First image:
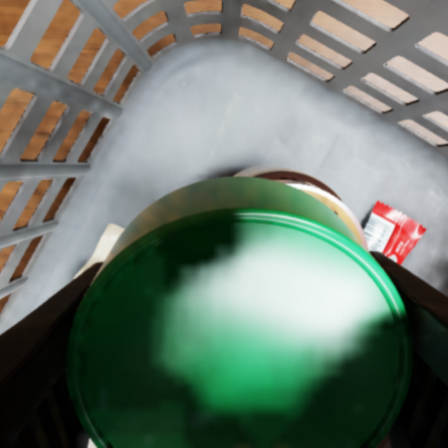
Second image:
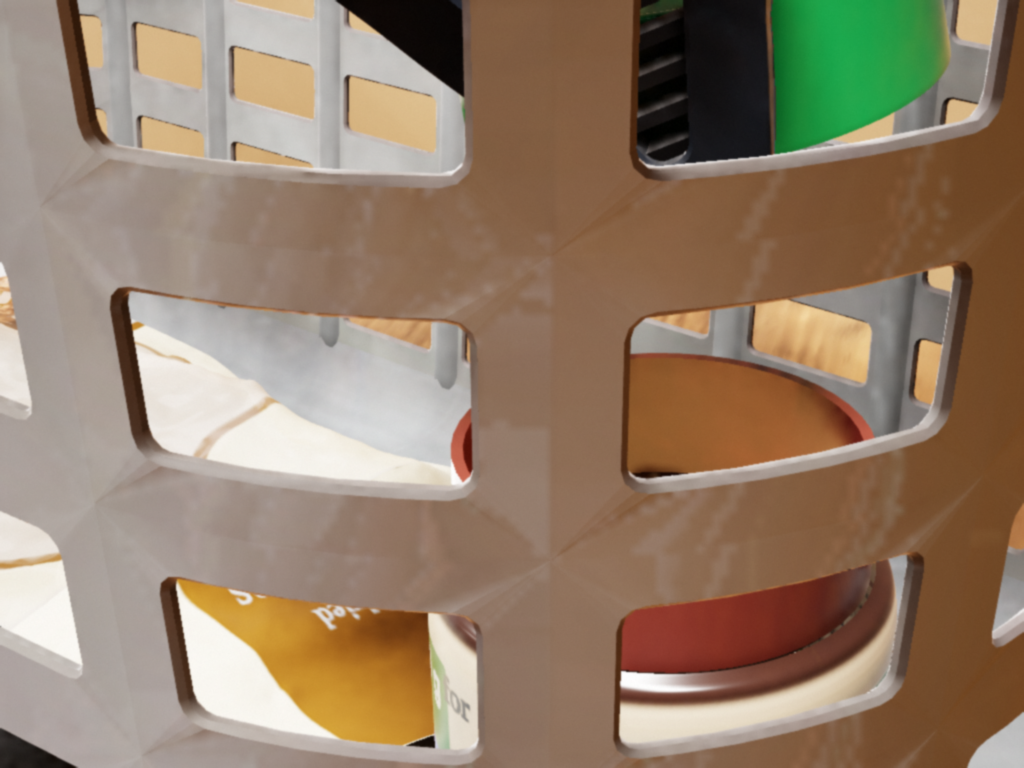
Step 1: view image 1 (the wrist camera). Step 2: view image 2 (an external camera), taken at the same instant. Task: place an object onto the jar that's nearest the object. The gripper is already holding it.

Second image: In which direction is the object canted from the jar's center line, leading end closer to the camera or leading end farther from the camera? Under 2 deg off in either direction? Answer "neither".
neither
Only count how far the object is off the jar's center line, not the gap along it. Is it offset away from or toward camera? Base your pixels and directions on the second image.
Away
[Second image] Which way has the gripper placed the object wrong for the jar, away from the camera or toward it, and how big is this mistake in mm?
Away from the camera, 21.4 mm.
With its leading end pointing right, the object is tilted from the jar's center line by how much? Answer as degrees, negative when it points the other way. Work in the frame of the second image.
10
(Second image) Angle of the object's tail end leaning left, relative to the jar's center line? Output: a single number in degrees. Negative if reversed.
10
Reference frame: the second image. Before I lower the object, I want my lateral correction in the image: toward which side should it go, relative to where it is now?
The left.
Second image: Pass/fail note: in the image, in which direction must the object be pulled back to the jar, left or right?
Left
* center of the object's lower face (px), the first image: (236, 308)
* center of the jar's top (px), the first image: (290, 262)
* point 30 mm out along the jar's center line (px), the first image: (310, 296)
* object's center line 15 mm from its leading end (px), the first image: (240, 353)
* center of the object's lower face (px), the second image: (704, 87)
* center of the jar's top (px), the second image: (663, 443)
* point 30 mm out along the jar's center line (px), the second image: (665, 242)
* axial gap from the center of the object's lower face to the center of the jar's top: 4.44 cm
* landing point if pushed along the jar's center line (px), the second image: (699, 376)
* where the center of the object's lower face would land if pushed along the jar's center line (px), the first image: (232, 254)
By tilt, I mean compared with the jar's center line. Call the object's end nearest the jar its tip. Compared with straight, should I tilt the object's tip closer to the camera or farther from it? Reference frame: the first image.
Farther from the camera.
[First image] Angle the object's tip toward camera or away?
away
